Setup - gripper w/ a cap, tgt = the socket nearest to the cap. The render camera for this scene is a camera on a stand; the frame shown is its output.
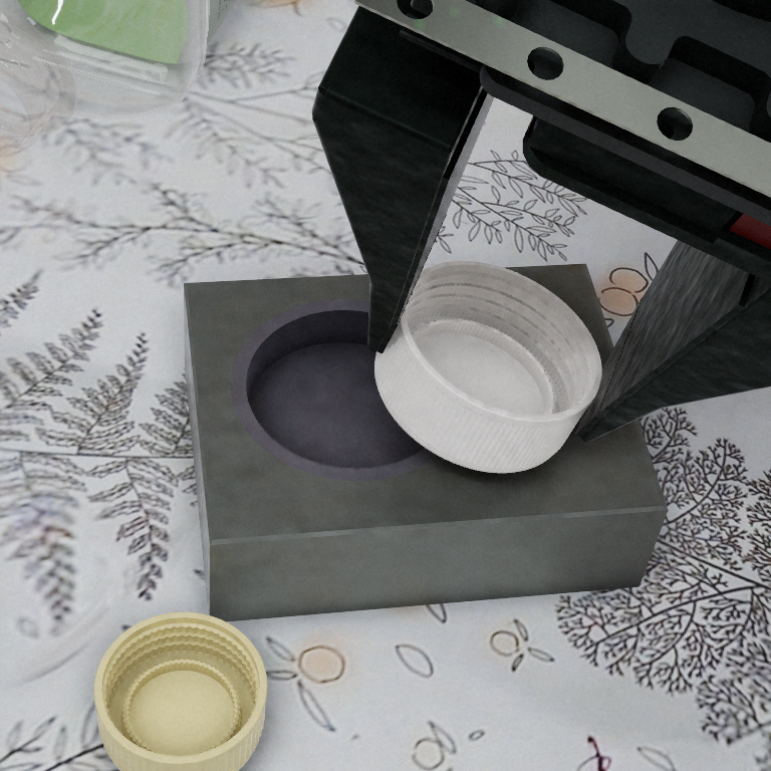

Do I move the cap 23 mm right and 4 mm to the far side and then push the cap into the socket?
No. That move goes the wrong way. Tilt the cap's upper end 14° left and 5° to the near side, pivoting on its bottom. Move the cap 23 mm left and 4 mm to the far side. Then slide it straight in.
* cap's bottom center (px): x=469, y=395
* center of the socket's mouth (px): x=350, y=385
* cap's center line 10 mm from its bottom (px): x=489, y=360
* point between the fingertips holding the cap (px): x=502, y=329
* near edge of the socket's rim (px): x=335, y=466
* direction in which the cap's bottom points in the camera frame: [-0.33, 0.66, 0.67]
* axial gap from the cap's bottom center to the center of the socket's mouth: 7 mm
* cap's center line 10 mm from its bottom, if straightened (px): x=476, y=361
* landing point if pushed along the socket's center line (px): x=464, y=420
